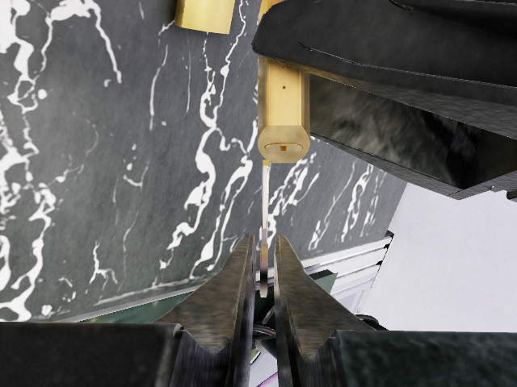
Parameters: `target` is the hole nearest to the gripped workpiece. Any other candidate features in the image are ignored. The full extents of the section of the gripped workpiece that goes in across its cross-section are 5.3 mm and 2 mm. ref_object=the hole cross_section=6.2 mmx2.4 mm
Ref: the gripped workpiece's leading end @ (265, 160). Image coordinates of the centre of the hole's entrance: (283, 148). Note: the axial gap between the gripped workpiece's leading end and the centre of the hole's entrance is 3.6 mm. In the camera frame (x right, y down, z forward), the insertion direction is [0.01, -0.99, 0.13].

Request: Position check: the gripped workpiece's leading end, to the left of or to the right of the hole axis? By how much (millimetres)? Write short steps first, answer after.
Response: Leading end at (265, 160), hole at (283, 148)
Gap along the axis ≈ 3.6 mm
Pushed straight in, it lands at (265, 148)
Its miss has a component of 17.8 px to the left
Scale that way ≈ 3.3 px/mm
Offset = 17.8 / 3.3 = 5.4 mm
Answer: left, 5.4 mm
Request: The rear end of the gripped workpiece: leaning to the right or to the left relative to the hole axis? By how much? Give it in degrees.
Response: left, 1°
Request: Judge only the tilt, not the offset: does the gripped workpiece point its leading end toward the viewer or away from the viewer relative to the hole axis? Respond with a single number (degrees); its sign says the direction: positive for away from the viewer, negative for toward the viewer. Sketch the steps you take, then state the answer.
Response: If it were straight, the gripped workpiece would be seen about 78° from end-on
It's seen about 88° from end-on
Its rear end leans 88 - 78 = 10° away from the viewer, so its leading end points toward the viewer
Answer: -10
